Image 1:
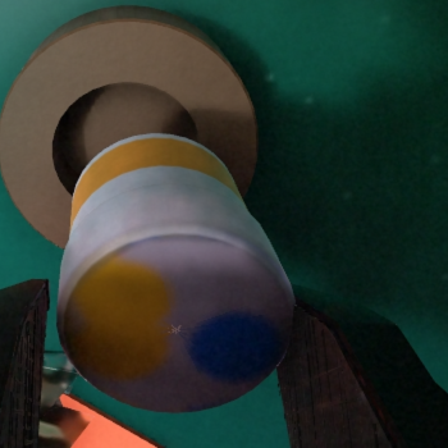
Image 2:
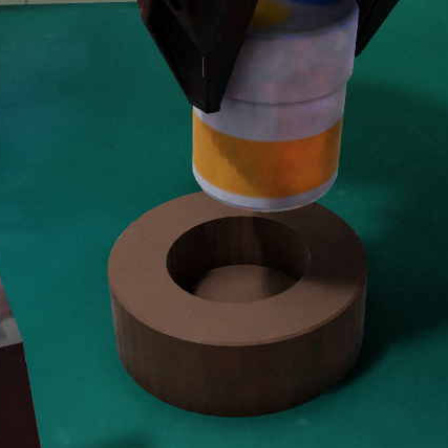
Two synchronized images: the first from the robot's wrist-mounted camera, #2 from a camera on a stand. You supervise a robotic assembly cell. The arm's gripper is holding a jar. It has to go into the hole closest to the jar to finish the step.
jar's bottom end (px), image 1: [153, 205]
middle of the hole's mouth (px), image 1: [125, 152]
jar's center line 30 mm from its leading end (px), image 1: [164, 292]
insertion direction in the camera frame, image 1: [0.08, -0.40, 0.91]
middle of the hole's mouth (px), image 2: [238, 257]
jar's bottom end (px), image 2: [265, 171]
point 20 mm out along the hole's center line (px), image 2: [237, 182]
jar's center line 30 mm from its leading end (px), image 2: [270, 45]
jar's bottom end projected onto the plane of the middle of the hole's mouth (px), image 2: [265, 253]
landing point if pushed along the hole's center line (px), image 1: [149, 164]

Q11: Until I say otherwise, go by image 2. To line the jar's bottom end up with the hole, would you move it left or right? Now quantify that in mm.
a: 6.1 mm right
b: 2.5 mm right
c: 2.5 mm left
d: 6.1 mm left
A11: d

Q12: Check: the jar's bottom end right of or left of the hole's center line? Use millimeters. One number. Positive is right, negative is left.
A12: 6.1

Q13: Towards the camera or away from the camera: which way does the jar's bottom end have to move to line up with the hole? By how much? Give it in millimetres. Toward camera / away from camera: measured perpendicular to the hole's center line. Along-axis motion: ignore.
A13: towards, 1.4 mm

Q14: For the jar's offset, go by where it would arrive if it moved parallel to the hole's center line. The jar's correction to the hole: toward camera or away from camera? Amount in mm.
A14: Toward camera, 1.4 mm.

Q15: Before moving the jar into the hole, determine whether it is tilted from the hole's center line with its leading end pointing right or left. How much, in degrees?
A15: left, 2.1°

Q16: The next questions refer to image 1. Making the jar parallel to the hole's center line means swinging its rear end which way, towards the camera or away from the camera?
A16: towards

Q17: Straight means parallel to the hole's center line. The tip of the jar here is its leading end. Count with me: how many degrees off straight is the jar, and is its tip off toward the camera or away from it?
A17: 2.0 degrees, toward the camera.
